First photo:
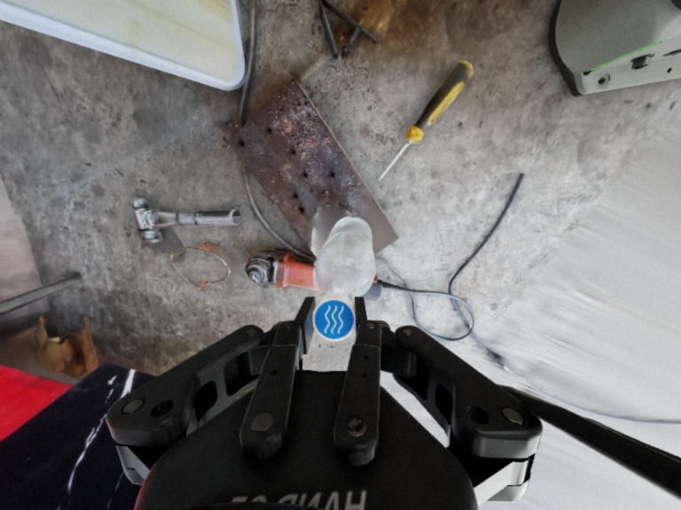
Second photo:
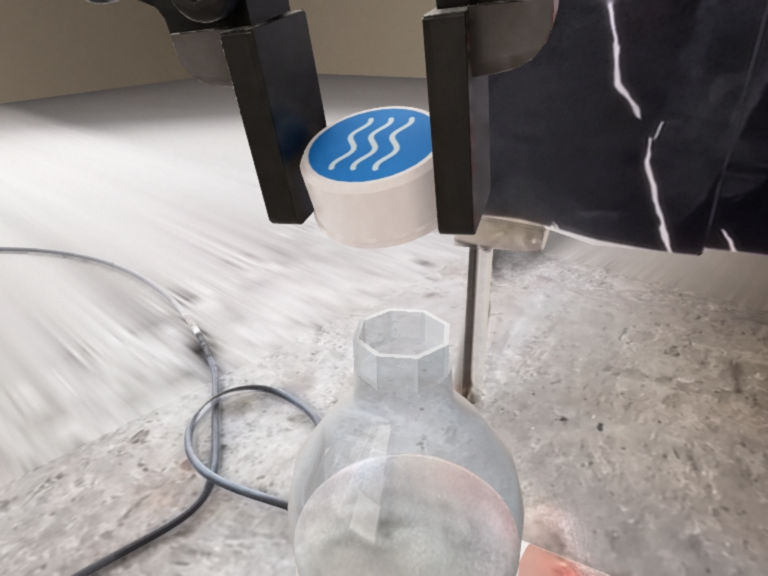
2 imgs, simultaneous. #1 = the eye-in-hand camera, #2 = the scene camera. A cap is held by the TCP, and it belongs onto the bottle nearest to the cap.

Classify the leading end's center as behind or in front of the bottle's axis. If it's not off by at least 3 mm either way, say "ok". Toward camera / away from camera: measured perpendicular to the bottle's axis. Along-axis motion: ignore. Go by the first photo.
In front
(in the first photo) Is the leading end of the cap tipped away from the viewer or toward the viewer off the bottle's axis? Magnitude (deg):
Away, 21°
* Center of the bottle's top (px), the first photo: (340, 296)
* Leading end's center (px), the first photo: (335, 313)
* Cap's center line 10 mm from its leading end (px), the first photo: (334, 317)
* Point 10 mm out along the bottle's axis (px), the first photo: (339, 302)
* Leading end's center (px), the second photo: (386, 199)
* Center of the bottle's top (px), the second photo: (402, 331)
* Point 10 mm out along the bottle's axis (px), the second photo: (402, 297)
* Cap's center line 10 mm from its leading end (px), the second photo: (377, 159)
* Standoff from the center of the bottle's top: 38.3 mm
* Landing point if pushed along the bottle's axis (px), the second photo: (389, 349)
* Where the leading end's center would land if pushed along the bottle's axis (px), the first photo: (340, 288)
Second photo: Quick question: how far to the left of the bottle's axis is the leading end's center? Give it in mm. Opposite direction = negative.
3.3
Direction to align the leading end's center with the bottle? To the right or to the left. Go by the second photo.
Right
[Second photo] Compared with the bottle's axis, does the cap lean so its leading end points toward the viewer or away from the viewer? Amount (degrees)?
Away, 18°
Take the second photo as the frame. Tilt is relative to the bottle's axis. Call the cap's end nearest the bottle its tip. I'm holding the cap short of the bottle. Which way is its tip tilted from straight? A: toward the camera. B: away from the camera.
B
